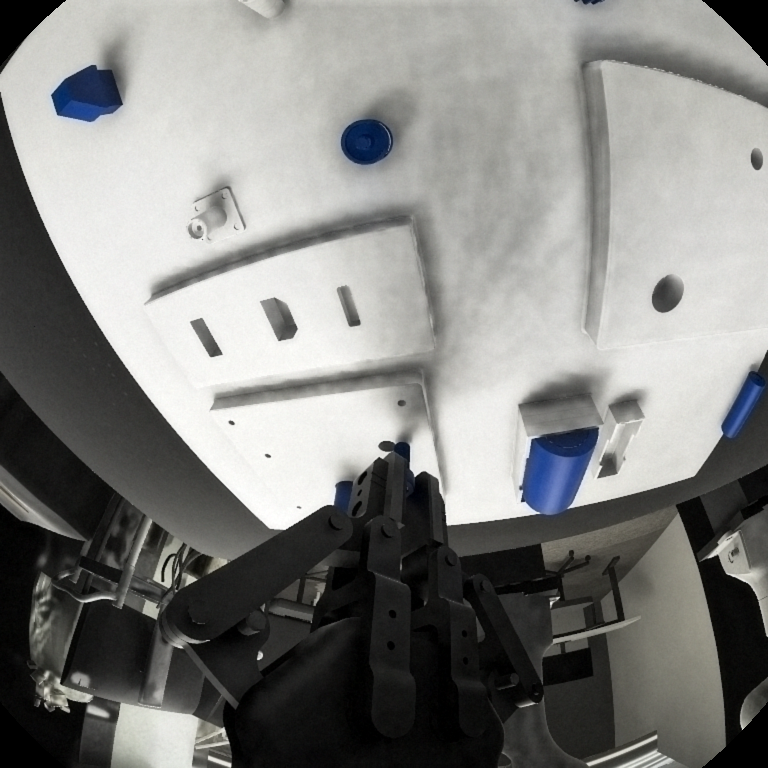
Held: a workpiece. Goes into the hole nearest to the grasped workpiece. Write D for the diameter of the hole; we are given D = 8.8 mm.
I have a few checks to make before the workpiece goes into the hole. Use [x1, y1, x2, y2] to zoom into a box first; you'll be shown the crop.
[350, 390, 450, 490]
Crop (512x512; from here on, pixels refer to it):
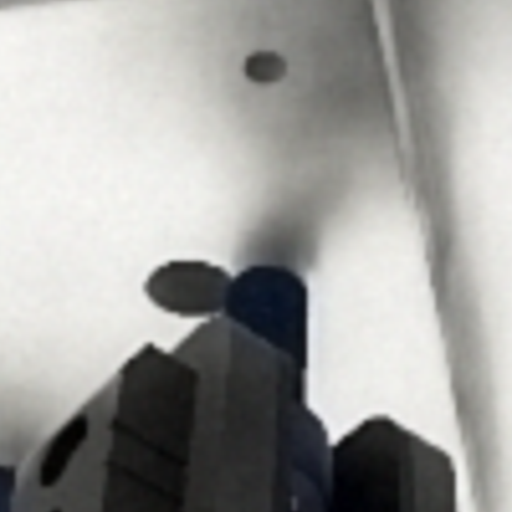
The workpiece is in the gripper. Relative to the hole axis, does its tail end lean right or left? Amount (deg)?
left, 1 deg
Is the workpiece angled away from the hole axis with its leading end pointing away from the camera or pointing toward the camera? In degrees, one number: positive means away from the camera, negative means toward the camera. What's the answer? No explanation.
+12
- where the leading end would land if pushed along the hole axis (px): (266, 273)
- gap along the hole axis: 2.5 mm
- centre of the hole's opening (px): (190, 289)
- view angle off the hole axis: 52 deg
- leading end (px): (266, 294)
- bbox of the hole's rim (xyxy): [146, 261, 235, 316]
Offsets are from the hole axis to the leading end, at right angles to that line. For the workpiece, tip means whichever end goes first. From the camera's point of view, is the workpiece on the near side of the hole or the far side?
The near side.
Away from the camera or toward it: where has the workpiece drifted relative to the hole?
Toward it
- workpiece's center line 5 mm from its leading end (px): (264, 328)
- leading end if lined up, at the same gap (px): (189, 310)
